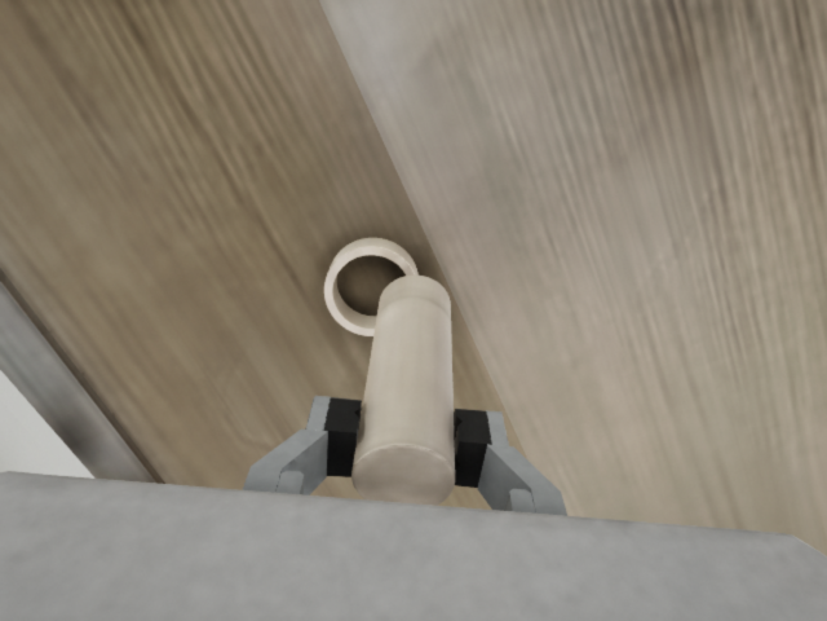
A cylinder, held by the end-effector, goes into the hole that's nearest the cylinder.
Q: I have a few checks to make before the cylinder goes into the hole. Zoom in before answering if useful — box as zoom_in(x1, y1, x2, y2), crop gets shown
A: zoom_in(250, 150, 610, 510)
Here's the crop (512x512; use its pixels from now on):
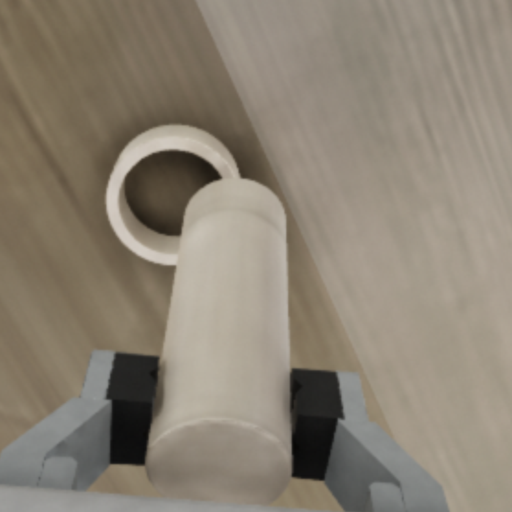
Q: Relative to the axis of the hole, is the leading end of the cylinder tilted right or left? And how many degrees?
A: 1 deg right
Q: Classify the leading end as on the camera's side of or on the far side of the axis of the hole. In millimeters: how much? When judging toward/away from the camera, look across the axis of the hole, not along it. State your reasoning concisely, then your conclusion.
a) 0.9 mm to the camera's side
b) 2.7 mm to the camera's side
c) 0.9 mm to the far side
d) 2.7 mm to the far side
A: Leading end at (234, 220), hole at (173, 203)
Gap along the axis ≈ 7.0 mm
Pushed straight in, it lands at (234, 211)
Its miss has a component of 2.8 px away from the camera
Scale that way ≈ 3.15 px/mm
Offset = 2.8 / 3.15 = 0.9 mm
=> c
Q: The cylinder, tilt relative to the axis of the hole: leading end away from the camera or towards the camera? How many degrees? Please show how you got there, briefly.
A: Leading end at (234, 220)
50 mm back along its center line: (228, 337)
If it were straight, that would be at (235, 300)
The difference has a component of 39.9 px away from the camera
At about 3.77 px/mm, that's 39.9 / 3.77 = 10.6 mm
Its back end leans asin(10.6 / 50) = 12° that way, so its leading end points towards the camera
=> 12 deg towards
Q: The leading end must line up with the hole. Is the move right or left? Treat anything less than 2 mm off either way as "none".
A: Left
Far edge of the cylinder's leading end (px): (230, 261)
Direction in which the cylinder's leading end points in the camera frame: [0.03, -0.56, 0.83]
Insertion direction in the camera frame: [0.00, -0.38, 0.93]
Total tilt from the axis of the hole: 12 deg
